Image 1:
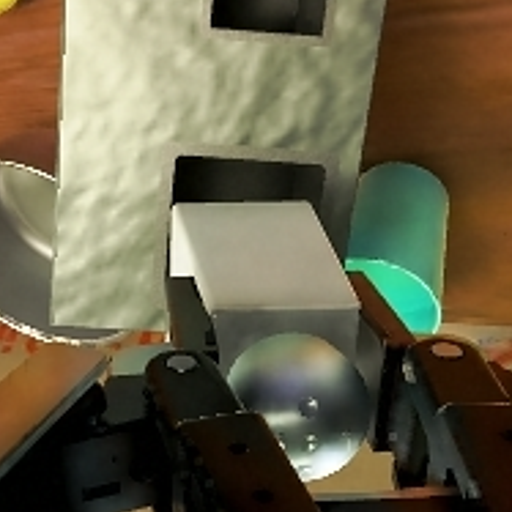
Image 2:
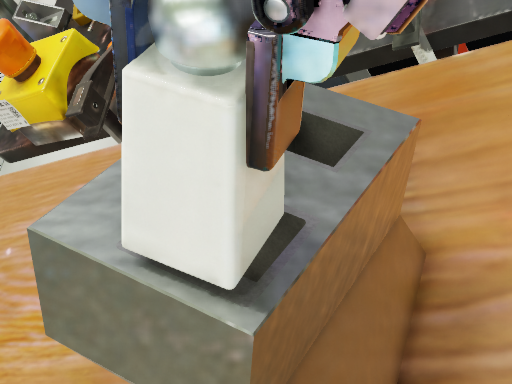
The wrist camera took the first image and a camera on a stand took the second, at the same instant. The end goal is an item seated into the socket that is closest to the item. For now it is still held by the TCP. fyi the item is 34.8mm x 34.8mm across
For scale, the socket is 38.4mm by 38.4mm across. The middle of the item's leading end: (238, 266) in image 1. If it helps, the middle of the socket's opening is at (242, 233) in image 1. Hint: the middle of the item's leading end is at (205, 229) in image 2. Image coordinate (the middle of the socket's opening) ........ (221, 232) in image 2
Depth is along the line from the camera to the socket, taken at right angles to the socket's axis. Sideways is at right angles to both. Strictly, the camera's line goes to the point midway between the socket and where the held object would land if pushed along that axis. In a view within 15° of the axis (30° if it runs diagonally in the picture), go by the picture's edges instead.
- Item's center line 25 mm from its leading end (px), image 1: (255, 307)
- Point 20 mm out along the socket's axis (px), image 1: (253, 255)
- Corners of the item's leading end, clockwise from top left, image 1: (171, 202), (311, 199), (301, 326), (170, 329)
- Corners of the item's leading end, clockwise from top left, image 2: (182, 176), (285, 212), (232, 293), (119, 247)
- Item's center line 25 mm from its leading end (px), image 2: (205, 161)
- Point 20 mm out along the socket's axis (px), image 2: (223, 177)
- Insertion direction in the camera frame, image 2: [-0.06, 0.80, 0.60]
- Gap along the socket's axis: 5.7 mm
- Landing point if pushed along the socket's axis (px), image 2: (205, 244)
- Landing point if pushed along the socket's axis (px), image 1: (235, 259)
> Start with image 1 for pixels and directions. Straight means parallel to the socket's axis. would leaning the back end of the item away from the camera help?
no
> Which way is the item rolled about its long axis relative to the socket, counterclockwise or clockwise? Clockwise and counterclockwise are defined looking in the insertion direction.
Counterclockwise
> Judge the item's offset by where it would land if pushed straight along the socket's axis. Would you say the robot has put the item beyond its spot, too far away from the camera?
Yes
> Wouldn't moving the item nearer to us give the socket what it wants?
Yes
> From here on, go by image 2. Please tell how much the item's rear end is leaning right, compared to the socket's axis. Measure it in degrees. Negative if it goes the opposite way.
-1
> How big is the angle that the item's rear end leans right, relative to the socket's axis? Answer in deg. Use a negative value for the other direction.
-1
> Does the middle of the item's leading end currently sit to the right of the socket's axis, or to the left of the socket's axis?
Left
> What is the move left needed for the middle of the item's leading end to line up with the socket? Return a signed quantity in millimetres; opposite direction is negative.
-4.7
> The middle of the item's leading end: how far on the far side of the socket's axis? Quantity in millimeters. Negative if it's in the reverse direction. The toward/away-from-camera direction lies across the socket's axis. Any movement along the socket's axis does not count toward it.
-5.7
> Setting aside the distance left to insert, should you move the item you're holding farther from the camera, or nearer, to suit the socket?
Farther
